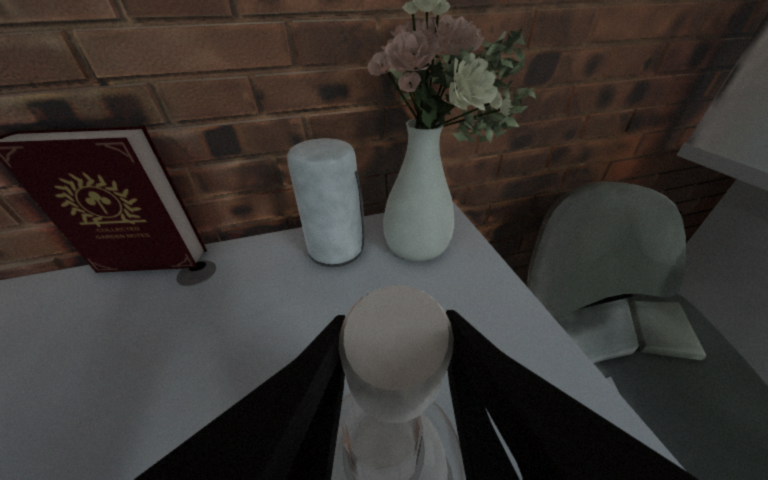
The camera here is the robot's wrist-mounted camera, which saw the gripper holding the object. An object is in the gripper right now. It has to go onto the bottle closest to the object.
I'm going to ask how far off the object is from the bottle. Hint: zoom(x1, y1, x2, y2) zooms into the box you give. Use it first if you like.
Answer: zoom(310, 220, 570, 480)
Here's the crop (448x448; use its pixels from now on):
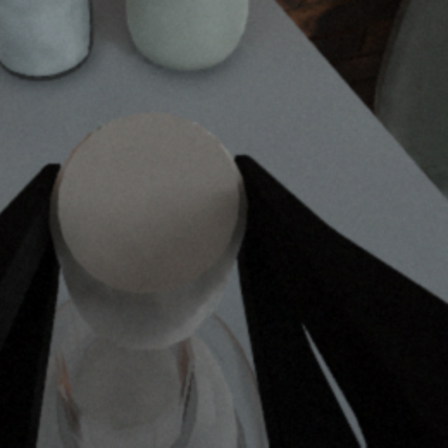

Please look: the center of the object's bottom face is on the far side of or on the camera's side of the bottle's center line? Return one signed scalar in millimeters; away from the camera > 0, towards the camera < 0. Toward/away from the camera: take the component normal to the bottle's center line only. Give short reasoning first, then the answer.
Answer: Bottom at (147, 252), bottle at (124, 352)
Gap along the axis ≈ 24.0 mm
Pushed straight on, it lands at (146, 302)
Its miss has a component of 49.9 px away from the camera
Scale that way ≈ 4.42 px/mm
Offset = 49.9 / 4.42 = 11.3 mm
=> 11.3

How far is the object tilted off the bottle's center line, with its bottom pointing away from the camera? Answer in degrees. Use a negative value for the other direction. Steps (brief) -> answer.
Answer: Bottom at (147, 252)
20 mm back along its center line: (147, 215)
If it were straight, that would be at (147, 198)
The difference has a component of 15.7 px towards the camera
At about 4.57 px/mm, that's 15.7 / 4.57 = 3.4 mm
Its top leans asin(3.4 / 20) = 10° that way, so its bottom points away from the camera
=> 10

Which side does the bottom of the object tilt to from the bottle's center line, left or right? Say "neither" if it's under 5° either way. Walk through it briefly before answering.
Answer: Bottom at (147, 252)
20 mm back along its center line: (147, 215)
If it were straight, that would be at (147, 198)
The difference has a component of 0.6 px left
At about 5.18 px/mm, that's 0.6 / 5.18 = 0.1 mm
Its top leans asin(0.1 / 20) = 0° that way
=> neither

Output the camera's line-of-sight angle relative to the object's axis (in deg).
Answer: 19°

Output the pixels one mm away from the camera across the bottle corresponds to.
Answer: 4.8

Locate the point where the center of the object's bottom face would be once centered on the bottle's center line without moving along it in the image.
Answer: (121, 305)
